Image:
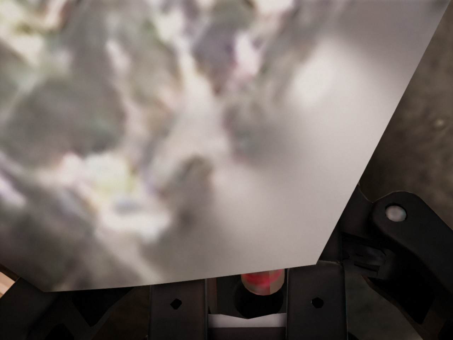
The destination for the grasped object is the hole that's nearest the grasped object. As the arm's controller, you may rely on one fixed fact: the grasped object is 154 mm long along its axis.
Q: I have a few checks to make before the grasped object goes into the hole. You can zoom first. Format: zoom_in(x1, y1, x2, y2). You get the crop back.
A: zoom_in(180, 200, 320, 340)
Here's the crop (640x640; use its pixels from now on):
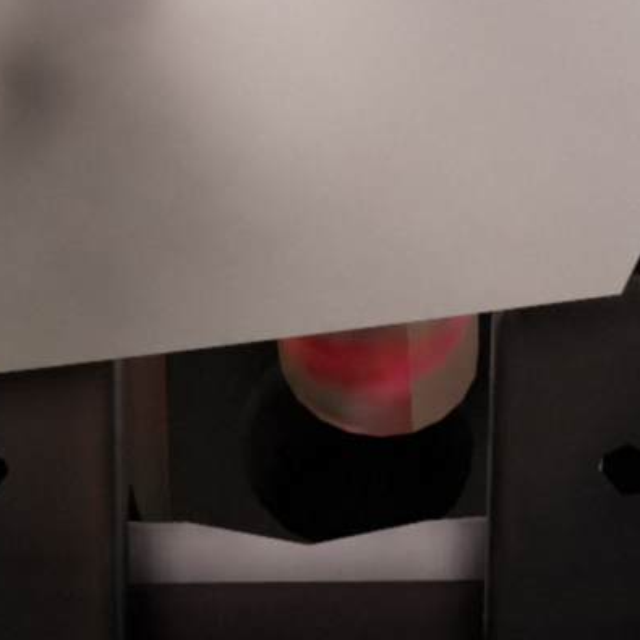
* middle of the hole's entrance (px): (355, 440)
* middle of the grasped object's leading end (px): (378, 349)
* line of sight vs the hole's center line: 22 degrees
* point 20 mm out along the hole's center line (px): (341, 356)
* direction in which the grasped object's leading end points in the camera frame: [0.10, 0.67, 0.74]
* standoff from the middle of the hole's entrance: 4 mm
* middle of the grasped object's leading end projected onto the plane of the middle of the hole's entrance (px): (380, 365)
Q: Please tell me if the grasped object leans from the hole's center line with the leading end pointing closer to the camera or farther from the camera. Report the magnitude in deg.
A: closer, 7 degrees
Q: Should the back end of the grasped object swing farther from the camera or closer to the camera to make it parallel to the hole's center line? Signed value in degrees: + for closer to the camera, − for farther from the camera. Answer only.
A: 7
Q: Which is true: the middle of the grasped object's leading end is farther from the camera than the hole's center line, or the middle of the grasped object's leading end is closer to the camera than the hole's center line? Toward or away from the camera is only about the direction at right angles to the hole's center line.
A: farther
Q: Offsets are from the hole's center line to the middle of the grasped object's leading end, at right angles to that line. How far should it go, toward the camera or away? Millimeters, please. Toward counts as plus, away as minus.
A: +7 mm
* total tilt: 7 degrees
